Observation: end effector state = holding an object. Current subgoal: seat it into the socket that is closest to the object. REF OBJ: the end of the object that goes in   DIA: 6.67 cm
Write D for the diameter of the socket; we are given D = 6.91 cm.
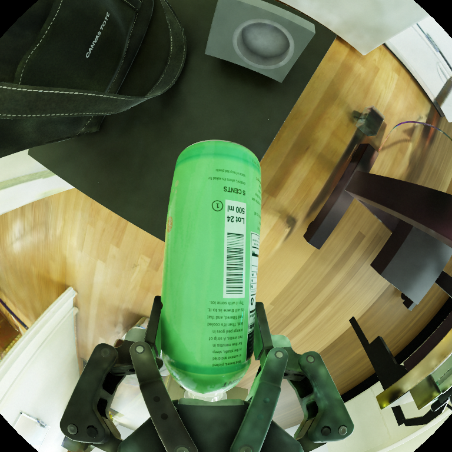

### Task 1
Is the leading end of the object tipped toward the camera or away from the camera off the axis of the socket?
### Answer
Away
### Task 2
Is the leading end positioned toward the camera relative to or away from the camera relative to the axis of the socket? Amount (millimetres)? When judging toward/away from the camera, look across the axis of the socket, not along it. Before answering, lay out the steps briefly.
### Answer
Leading end at [218, 160], socket at [262, 44]
Gap along the axis ≈ 187.9 mm
Pushed straight in, it lands at [261, 53]
Its miss has a component of 8.6 px away from the camera
Scale that way ≈ 0.6 px/mm
Offset = 8.6 / 0.6 = 14.3 mm
Final answer: Away, 14.3 mm
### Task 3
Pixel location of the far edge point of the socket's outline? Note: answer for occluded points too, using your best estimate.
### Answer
[254, 63]
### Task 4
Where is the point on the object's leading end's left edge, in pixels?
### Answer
[181, 155]
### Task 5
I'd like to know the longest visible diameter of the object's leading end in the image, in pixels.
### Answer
74 px
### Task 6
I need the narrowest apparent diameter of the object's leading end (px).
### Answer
39 px
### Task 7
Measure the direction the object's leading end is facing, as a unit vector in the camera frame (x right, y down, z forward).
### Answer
[0.05, -0.97, 0.22]
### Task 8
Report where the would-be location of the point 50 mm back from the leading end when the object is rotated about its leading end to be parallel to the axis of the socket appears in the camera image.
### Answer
[199, 218]
